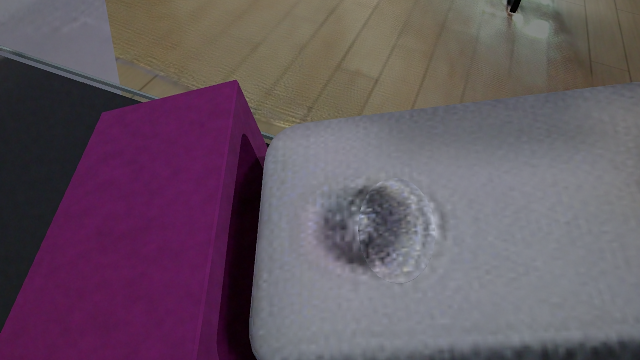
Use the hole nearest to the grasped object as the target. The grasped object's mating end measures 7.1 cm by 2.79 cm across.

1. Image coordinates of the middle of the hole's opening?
[252, 252]
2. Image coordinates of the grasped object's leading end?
[267, 251]
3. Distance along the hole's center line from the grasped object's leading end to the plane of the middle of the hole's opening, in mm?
4 mm
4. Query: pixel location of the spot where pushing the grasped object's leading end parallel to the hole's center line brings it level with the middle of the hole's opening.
[251, 254]
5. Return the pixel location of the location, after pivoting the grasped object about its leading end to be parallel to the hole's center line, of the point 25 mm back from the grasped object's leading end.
[355, 234]
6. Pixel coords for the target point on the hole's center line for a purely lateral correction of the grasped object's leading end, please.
[267, 250]
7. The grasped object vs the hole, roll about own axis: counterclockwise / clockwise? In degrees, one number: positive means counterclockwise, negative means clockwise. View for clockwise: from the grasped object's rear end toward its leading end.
11
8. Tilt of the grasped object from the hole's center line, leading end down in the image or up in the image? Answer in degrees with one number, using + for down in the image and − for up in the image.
-6
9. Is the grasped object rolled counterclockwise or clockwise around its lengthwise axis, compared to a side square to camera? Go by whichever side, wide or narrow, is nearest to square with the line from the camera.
clockwise
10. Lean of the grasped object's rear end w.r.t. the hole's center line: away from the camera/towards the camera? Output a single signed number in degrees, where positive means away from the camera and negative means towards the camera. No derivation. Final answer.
-1
